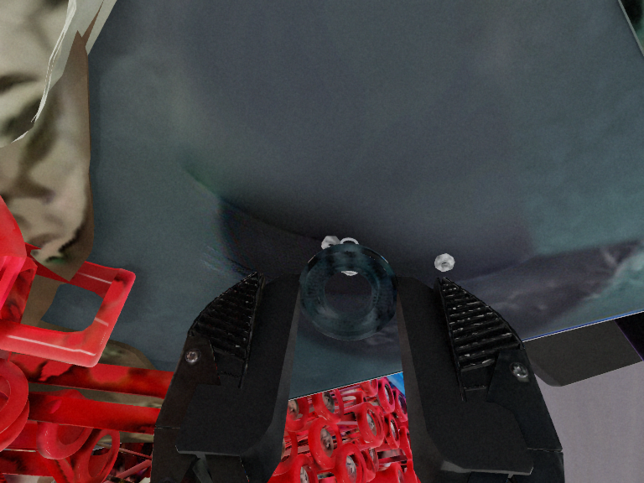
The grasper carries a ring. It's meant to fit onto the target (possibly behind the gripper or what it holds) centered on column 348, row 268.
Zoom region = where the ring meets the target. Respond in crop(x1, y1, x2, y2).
crop(250, 200, 400, 350)
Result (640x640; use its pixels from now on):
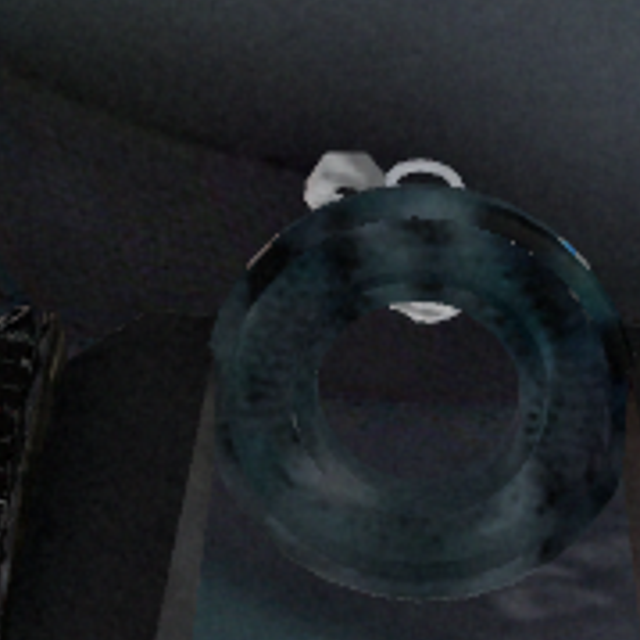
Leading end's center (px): (418, 385)
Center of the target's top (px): (422, 293)
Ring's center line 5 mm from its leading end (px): (417, 401)
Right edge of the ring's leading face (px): (629, 389)
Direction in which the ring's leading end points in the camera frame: [0.09, -0.23, 0.97]
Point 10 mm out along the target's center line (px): (422, 353)
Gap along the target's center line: 1.51 cm
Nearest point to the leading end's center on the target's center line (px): (421, 386)
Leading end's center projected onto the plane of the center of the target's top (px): (418, 292)

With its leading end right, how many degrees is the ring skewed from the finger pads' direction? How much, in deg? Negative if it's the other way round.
1

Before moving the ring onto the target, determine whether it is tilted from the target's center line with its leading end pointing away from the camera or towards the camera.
Away

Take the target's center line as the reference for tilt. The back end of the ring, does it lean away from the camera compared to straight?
No

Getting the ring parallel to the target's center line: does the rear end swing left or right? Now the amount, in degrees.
Right, 1°
